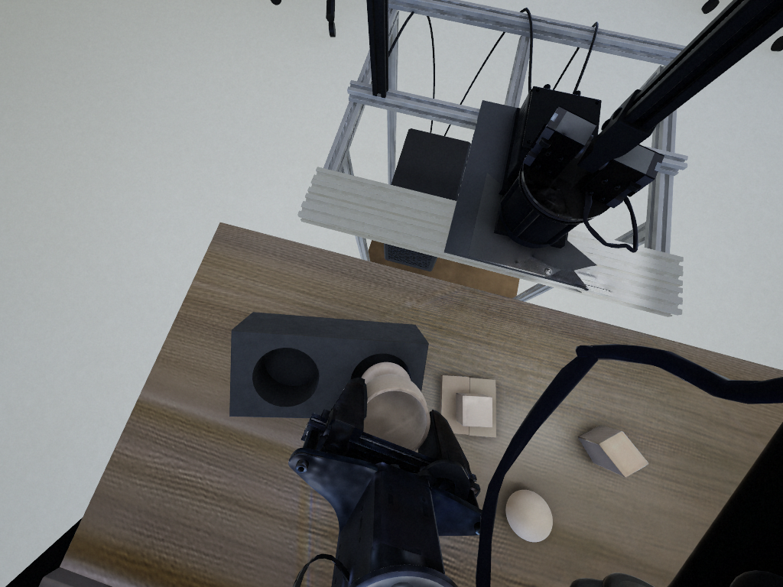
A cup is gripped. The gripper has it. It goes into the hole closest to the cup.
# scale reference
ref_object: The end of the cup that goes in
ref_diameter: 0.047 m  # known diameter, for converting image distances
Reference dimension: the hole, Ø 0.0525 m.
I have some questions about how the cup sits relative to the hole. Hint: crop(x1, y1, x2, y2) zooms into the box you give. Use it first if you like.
crop(290, 320, 440, 470)
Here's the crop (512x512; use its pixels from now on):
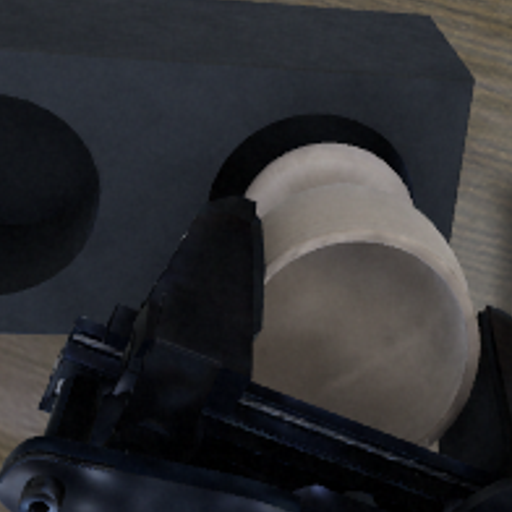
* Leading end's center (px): [325, 229]
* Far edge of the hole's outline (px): [332, 302]
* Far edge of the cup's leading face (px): [344, 313]
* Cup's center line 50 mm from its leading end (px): [348, 335]
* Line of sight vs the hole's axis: 29°
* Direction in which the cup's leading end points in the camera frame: [-0.11, -0.08, 0.99]
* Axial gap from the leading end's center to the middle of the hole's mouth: 13.6 mm
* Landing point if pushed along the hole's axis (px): [319, 201]
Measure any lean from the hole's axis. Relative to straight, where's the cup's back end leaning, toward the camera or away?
It's leaning toward the camera.
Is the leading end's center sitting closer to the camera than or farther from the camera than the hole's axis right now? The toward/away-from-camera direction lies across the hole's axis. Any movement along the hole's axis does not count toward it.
Closer
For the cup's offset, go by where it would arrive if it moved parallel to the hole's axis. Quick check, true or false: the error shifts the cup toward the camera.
True
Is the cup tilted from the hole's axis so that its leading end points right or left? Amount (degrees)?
0°
